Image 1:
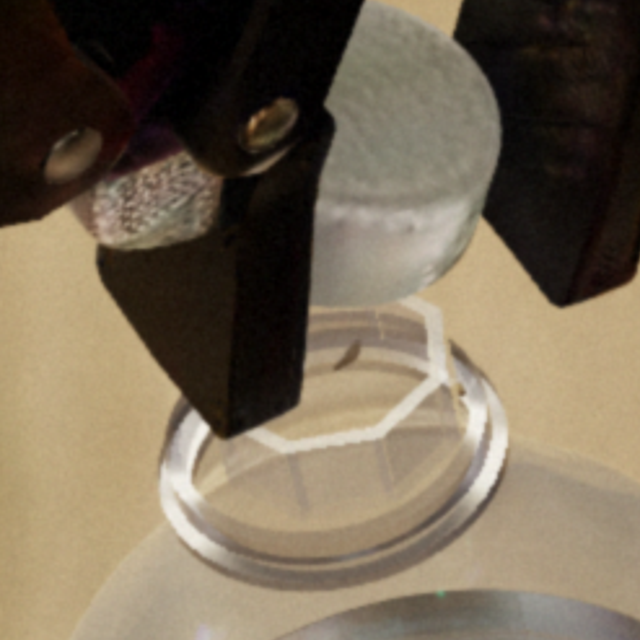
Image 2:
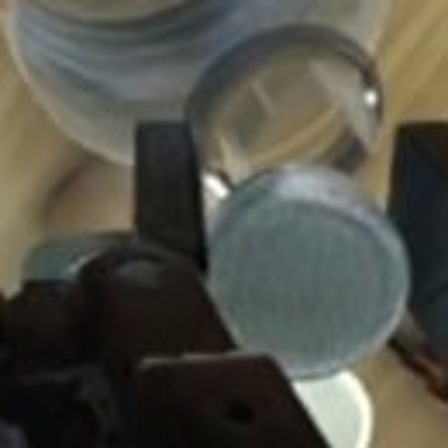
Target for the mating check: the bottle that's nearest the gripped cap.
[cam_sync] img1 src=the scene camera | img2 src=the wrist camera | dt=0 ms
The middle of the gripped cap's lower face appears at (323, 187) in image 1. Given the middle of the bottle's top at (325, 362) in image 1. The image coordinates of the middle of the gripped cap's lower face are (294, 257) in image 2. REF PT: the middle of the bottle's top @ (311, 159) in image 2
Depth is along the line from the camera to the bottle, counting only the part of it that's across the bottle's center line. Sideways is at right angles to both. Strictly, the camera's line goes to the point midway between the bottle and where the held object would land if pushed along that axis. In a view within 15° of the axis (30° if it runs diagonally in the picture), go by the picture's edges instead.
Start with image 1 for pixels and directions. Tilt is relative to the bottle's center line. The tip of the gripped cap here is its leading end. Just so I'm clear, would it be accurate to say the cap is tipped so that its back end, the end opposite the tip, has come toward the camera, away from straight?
Yes

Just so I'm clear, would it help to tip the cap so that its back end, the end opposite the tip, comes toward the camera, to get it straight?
No

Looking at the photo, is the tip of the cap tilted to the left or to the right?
To the left.

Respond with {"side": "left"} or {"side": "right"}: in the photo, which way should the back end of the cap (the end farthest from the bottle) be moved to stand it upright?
{"side": "left"}

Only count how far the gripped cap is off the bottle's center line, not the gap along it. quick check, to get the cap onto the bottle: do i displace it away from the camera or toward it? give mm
toward the camera, 7.9 mm

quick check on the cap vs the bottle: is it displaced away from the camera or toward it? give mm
away from the camera, 7.9 mm

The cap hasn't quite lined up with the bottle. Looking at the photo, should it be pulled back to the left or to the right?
It should be pulled back to the left.

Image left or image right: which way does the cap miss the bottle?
Image right

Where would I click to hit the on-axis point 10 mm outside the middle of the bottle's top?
(304, 276)

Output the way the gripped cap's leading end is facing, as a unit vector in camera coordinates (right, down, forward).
[-0.09, 0.62, 0.78]

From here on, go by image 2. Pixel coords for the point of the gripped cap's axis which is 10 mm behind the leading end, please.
(309, 295)

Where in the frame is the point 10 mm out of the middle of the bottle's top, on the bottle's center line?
(339, 205)

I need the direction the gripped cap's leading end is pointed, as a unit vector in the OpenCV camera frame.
[-0.05, -0.34, 0.94]

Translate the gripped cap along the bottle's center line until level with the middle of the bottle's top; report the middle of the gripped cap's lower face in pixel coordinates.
(263, 200)

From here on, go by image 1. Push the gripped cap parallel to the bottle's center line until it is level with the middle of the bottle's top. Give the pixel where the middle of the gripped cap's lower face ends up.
(348, 290)

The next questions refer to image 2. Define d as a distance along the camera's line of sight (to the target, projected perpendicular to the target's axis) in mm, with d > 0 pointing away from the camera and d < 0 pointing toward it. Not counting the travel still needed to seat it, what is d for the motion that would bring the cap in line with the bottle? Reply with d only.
-2.1
